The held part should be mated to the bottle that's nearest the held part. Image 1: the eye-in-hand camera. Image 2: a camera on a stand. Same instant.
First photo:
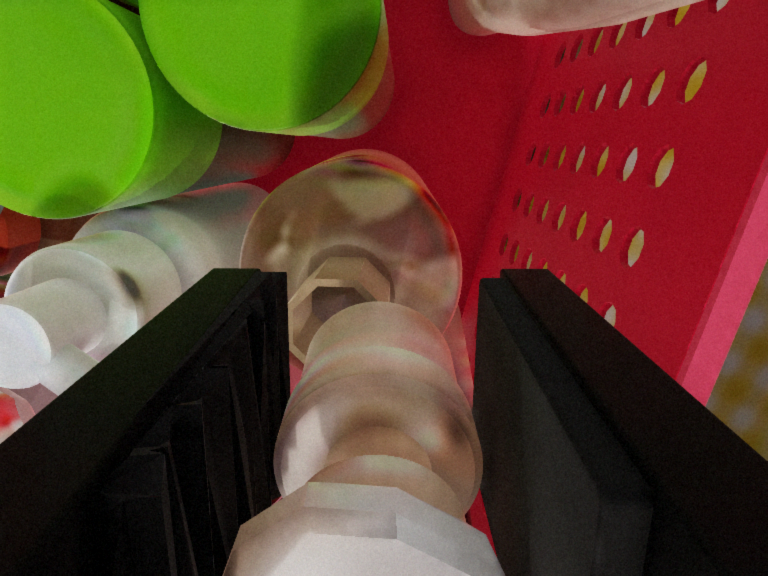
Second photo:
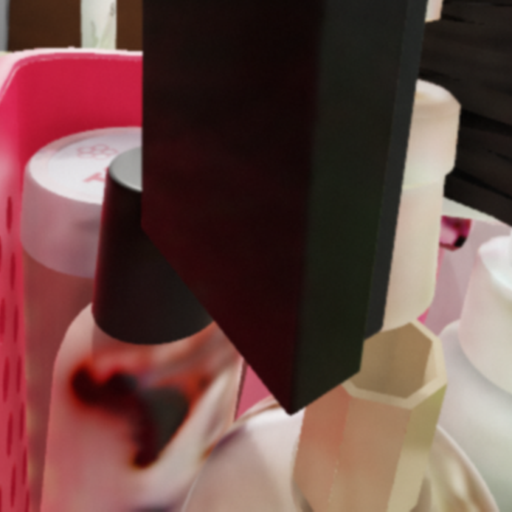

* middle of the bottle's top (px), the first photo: (335, 329)
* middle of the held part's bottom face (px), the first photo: (379, 371)
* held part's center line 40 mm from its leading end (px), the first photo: (365, 565)
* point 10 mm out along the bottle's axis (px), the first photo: (328, 348)
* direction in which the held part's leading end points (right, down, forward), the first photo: [0.02, -0.31, 0.95]
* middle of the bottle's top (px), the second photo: (380, 346)
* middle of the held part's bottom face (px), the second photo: (344, 268)
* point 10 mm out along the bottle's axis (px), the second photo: (393, 286)
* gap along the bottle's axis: 14 mm
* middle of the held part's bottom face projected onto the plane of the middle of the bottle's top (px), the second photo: (326, 361)
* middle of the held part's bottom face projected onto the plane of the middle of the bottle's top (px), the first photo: (382, 341)
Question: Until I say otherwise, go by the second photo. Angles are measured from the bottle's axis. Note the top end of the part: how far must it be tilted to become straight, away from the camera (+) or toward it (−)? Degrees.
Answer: -2°
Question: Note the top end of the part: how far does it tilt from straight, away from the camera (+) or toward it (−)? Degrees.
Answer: 2°
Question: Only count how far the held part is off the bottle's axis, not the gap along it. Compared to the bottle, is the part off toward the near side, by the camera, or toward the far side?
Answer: Toward the near side, 5 mm.
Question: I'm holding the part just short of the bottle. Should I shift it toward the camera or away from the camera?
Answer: I should shift it away from the camera.
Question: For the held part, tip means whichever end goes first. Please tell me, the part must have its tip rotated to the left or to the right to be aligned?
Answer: To the left.
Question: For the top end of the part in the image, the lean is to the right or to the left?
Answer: left
